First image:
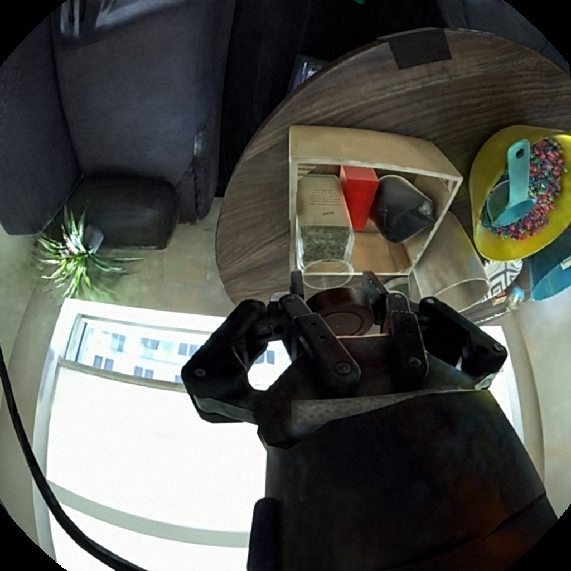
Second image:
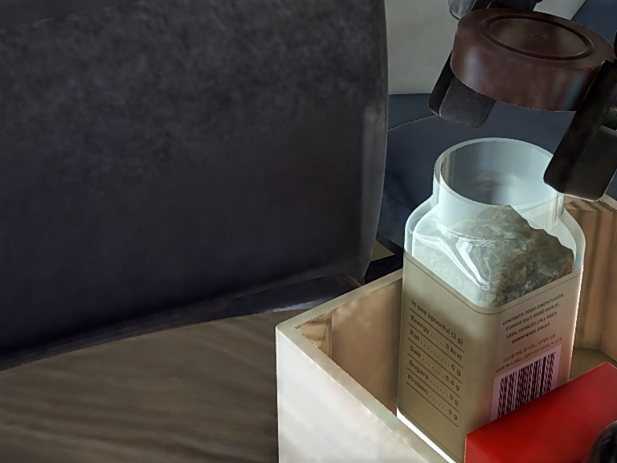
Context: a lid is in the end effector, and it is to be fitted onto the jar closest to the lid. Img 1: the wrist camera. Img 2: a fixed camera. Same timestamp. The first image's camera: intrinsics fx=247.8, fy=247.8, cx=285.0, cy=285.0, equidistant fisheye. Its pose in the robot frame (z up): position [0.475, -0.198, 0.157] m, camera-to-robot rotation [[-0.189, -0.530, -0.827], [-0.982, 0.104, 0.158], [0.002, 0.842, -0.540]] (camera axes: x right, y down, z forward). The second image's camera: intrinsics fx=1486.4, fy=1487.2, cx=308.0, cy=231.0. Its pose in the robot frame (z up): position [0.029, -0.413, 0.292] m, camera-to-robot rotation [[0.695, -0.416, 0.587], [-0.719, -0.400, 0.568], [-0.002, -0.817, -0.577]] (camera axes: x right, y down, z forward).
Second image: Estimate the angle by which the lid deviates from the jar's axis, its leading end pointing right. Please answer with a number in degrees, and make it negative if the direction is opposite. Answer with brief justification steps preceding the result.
Leading end at (527, 77)
10 mm back along its center line: (535, 44)
If it were straight, that would be at (530, 46)
The difference has a component of 4.5 px right
At about 3.66 px/mm, that's 4.5 / 3.66 = 1.2 mm
Its tail end leans asin(1.2 / 10) = 7° that way, so its leading end points left
=> -7
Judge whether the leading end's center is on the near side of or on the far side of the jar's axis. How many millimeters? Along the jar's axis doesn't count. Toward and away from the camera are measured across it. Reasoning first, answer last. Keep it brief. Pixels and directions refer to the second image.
The second image: leading end at (527, 77), jar at (500, 172)
The first image: leading end at (336, 310), jar at (327, 275)
Let g be the gap along the axis, d the offset away from the second image's camera, and s the offset to the right in the second image
s ≈ 5.3 mm
In the second image it looks 26.9 mm out along the axis: 0.84 g + 0.54 d = 26.9
In the first image it looks 22.8 mm out along the axis: 0.82 g - 0.47 d - 0.32 s = 22.8
Solving: g = 30.9 mm, d = 1.8 mm
=> 1.8 mm to the far side
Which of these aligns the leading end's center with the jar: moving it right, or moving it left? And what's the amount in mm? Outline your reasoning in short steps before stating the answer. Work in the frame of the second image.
Leading end at (527, 77), jar at (500, 172)
Gap along the axis ≈ 30.8 mm
Pushed straight on, it lands at (518, 170)
Its miss has a component of 18.3 px right
Scale that way ≈ 3.46 px/mm
Offset = 18.3 / 3.46 = 5.3 mm
=> 5.3 mm left
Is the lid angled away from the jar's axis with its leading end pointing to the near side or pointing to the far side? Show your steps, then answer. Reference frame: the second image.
Leading end at (527, 77)
10 mm back along its center line: (535, 44)
If it were straight, that would be at (530, 46)
The difference has a component of 2.3 px to the far side
At about 1.71 px/mm, that's 2.3 / 1.71 = 1.3 mm
Its tail end leans asin(1.3 / 10) = 7° that way, so its leading end points to the near side
=> Near side
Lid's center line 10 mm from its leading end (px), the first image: (338, 323)
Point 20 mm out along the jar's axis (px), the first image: (330, 299)
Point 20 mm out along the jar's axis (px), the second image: (505, 113)
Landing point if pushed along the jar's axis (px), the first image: (331, 271)
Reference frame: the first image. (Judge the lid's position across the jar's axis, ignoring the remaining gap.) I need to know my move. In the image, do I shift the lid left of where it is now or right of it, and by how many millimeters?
Left of it, 3.4 mm
